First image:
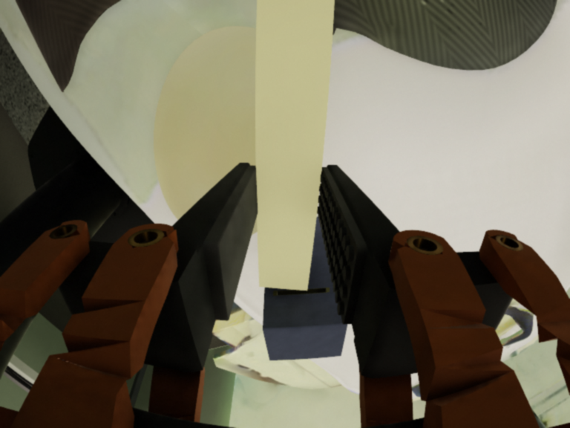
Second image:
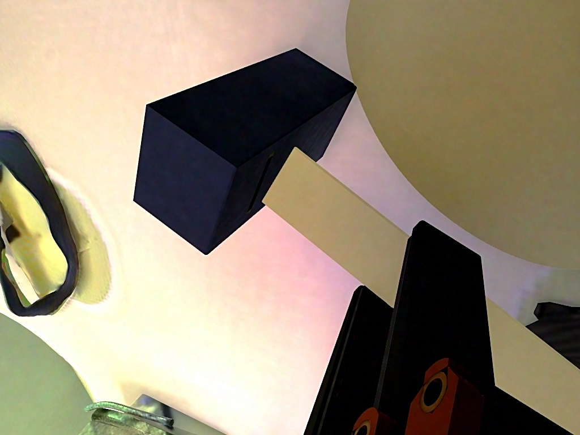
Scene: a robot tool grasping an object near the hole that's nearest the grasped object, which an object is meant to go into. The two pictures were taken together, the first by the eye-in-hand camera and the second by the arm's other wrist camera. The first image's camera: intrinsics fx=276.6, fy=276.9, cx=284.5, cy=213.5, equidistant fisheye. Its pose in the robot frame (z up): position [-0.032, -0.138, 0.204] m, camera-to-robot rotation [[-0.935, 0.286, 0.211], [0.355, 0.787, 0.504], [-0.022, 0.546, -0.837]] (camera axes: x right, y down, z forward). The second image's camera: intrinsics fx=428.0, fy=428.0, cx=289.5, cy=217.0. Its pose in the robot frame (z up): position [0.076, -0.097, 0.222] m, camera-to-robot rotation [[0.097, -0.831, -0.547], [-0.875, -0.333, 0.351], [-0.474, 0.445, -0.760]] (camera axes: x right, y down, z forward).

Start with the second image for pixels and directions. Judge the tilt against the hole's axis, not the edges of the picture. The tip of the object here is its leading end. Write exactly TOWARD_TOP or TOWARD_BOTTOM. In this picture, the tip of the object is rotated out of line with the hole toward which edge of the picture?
TOWARD_TOP

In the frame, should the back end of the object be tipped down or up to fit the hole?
up

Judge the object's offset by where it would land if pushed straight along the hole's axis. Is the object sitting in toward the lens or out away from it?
in

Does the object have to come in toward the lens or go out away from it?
out

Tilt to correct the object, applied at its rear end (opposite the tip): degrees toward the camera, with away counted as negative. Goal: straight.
3°

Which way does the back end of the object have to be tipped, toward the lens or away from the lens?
Toward the lens

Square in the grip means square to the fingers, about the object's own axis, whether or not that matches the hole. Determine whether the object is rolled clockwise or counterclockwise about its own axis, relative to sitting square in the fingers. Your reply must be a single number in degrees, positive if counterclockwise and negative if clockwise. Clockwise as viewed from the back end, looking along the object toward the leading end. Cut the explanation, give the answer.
-3

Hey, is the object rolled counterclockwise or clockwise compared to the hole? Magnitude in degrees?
clockwise, 6 degrees
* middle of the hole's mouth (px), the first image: (301, 291)
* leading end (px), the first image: (283, 288)
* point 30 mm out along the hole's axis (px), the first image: (300, 249)
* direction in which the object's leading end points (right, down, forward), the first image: [-0.03, 0.84, 0.54]
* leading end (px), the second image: (277, 175)
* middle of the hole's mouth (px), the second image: (259, 185)
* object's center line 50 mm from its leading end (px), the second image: (396, 270)
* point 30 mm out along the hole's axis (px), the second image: (328, 233)
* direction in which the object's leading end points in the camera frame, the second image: [-0.77, -0.63, 0.11]
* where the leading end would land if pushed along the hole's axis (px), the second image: (265, 166)
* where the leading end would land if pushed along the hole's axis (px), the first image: (283, 294)
